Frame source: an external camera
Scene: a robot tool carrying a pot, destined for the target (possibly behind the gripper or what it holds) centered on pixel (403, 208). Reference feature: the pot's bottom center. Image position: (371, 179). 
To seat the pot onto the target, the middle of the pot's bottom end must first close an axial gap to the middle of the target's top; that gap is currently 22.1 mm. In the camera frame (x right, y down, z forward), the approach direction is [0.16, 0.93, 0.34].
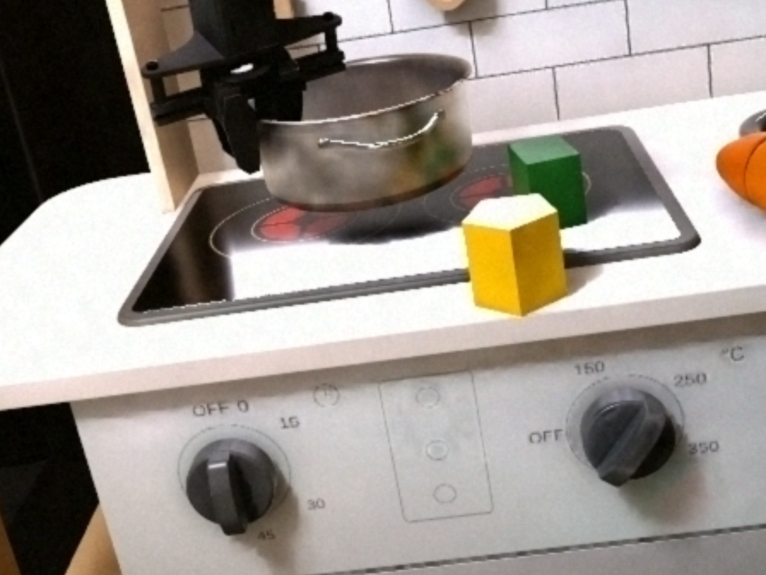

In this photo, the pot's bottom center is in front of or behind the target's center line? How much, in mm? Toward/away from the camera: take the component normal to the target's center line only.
Unclear from this view: somewhere between 13.0 mm in front and 1.0 mm in front. A closer look or another angle would help.
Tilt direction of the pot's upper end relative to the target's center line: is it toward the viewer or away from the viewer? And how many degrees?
0 degrees
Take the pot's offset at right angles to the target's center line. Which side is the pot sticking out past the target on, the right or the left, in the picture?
left
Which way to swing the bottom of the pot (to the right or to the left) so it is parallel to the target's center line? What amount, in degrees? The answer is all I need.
0 degrees
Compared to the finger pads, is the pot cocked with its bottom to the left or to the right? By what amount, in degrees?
1 degree left
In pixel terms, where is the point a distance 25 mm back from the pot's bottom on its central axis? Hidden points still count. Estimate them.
(363, 134)
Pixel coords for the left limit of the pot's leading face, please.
(281, 195)
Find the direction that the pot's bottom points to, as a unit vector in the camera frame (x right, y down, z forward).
[0.17, 0.92, 0.34]
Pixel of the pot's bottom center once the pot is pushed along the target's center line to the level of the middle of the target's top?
(378, 217)
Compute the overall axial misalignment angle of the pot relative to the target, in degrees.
0
